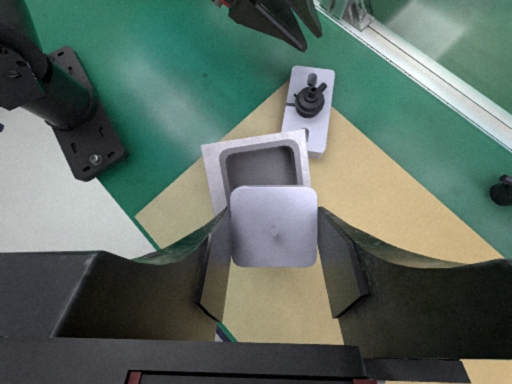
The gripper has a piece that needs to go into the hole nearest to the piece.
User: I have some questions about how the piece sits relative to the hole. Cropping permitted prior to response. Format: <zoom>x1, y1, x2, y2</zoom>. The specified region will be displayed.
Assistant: <zoom>170, 110, 390, 330</zoom>
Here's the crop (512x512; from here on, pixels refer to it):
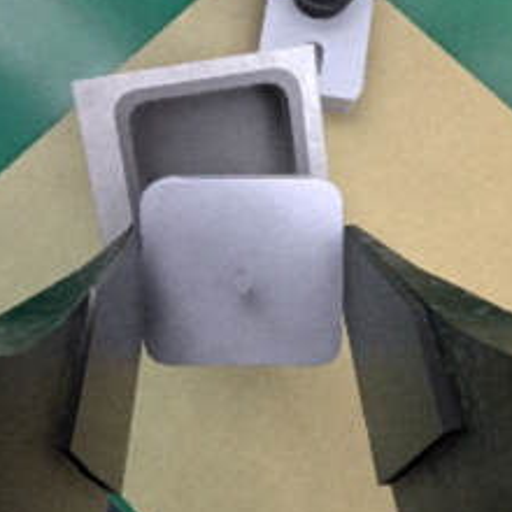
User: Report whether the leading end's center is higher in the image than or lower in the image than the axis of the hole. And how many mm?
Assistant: 25.2 mm lower
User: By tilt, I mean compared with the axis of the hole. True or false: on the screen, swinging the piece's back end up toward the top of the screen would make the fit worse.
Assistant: True
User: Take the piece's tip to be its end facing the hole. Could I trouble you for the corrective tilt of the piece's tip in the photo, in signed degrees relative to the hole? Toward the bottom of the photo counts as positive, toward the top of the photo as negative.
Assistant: -6°
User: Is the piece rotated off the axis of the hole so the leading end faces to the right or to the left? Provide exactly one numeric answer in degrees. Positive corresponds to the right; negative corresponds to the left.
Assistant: 2
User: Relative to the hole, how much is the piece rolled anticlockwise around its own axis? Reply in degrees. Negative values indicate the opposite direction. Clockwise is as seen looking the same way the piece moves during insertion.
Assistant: -8
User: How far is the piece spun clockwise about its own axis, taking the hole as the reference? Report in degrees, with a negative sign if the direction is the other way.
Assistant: 8
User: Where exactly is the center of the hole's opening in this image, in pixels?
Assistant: [216, 167]
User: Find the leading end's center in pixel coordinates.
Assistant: [238, 257]
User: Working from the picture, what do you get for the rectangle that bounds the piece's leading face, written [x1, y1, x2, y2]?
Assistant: [149, 173, 327, 338]
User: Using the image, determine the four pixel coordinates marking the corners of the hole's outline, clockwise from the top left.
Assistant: [125, 103], [286, 79], [303, 227], [150, 249]
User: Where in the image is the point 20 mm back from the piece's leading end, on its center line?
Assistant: [241, 273]
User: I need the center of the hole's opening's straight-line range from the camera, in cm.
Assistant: 17.7 cm
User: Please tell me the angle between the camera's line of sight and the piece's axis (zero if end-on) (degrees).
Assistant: 12
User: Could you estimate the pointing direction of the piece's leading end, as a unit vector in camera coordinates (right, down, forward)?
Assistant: [0.04, -0.08, 1.00]
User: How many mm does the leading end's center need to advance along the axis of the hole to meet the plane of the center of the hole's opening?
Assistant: Can't tell exactly from nearly end-on: about 10 to 29 mm. A look from the side would settle it.
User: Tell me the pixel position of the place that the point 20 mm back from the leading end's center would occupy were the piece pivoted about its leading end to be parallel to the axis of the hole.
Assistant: [244, 280]
